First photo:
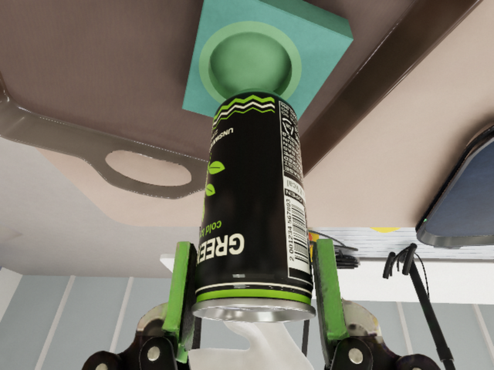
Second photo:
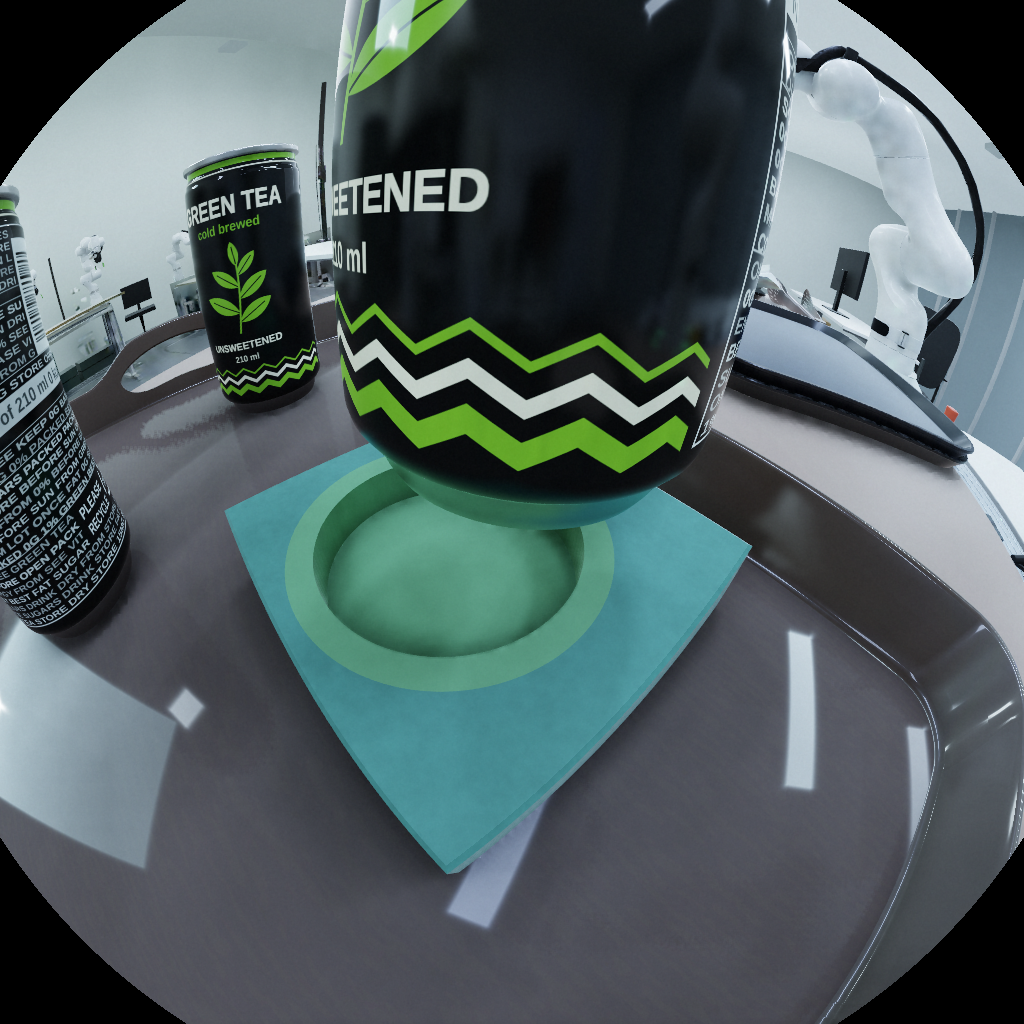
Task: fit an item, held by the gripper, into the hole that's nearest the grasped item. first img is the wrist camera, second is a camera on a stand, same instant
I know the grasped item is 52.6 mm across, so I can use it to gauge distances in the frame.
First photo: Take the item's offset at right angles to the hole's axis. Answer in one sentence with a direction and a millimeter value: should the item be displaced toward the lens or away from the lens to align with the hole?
It should be displaced 12.9 mm toward the lens.
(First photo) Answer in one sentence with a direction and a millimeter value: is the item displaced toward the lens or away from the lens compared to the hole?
It is displaced 12.9 mm away from the lens.
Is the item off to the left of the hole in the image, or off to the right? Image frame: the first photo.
It's off to the right.
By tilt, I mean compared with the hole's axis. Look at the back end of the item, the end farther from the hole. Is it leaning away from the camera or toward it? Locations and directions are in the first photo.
Away
